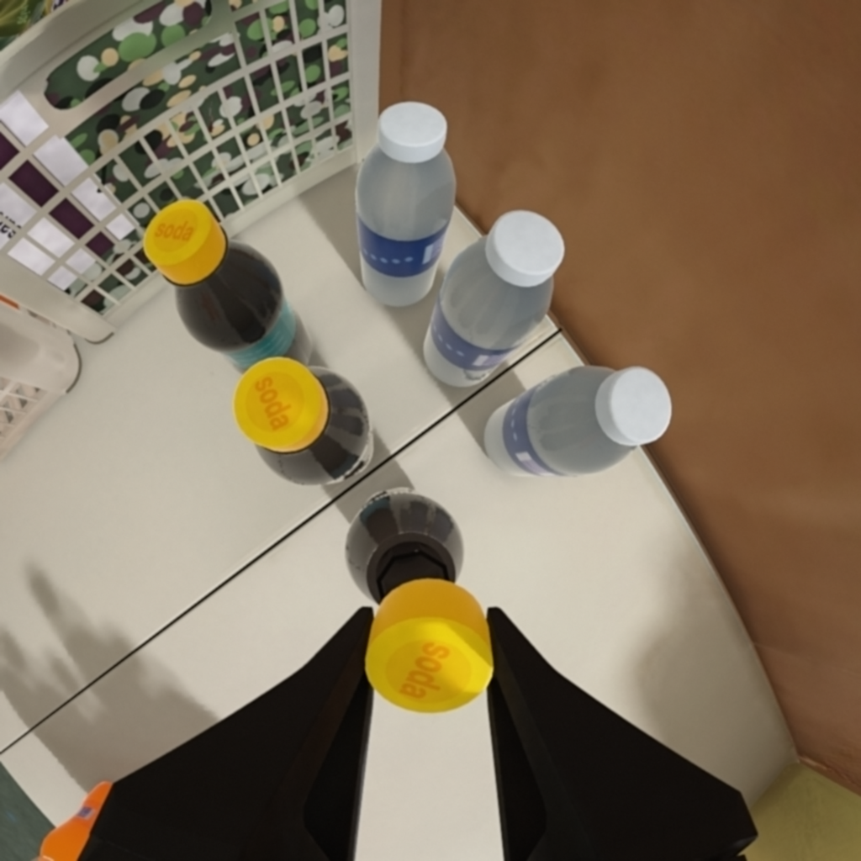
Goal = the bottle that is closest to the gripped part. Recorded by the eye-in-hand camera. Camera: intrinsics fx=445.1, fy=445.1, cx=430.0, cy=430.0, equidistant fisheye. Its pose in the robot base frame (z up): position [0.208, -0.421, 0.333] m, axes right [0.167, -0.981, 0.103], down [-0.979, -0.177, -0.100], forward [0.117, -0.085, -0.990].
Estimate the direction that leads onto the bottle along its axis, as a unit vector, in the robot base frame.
[0.00, 0.00, -1.00]
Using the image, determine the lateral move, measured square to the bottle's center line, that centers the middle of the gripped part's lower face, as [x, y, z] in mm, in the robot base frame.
[4.0, 3.0, 0.0]
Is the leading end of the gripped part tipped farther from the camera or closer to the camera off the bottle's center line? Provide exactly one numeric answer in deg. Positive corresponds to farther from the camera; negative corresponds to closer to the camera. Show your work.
Leading end at x=430, y=626
10 mm back along its center line: x=429, y=649
If it were straight, that would be at x=434, y=640
The difference has a component of 7.5 px farther from the camera
At about 3.9 px/mm, that's 7.5 / 3.9 = 1.9 mm
Its back end leans asin(1.9 / 10) = 11° that way, so its leading end points closer to the camera
=> -11
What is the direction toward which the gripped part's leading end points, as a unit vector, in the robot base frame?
[0.25, -0.07, -0.97]
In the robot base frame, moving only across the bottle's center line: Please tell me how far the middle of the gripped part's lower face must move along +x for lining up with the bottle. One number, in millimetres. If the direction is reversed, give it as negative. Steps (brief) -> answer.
Move right ≈ -1.0 mm, along [0.42, -0.91, 0.00]
Move farther from the camera ≈ -4.9 mm, along [-0.91, -0.42, 0.00]
x: -1.0 × 0.42 + -4.9 × -0.91 = 4.0 mm
=> +4.0
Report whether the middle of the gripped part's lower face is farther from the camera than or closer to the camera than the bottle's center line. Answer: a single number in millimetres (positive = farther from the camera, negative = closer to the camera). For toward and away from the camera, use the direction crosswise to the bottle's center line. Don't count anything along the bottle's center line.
+4.9
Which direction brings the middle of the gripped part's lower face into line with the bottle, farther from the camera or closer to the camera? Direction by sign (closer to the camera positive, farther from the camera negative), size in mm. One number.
+4.9
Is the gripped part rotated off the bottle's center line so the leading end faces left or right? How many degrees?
10° right
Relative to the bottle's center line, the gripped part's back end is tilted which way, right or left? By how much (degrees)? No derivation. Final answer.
10° left
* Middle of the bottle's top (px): x=414, y=587
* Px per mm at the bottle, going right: 3.3
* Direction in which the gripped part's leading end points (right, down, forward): [0.01, -0.13, 0.99]
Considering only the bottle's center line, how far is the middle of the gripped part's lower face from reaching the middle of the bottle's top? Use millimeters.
Hard to tell from nearly end-on: roughly 21 to 36 mm. A look from the side would help.
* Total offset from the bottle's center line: 5.0 mm
